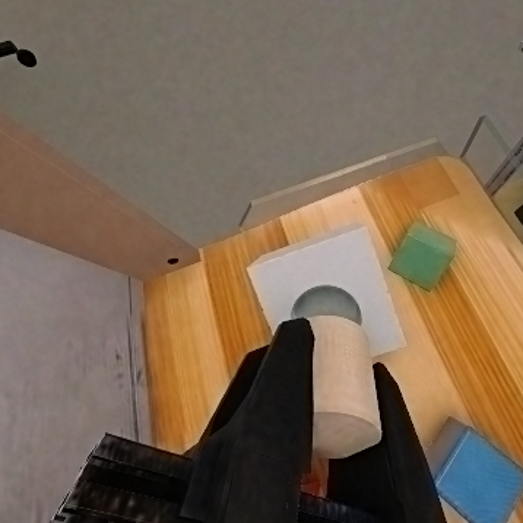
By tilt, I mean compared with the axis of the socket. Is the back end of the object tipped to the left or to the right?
left
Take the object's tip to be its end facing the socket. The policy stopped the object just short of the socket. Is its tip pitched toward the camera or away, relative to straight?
Its tip is pitched toward the camera.
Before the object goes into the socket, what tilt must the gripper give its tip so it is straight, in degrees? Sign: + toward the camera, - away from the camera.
-28°
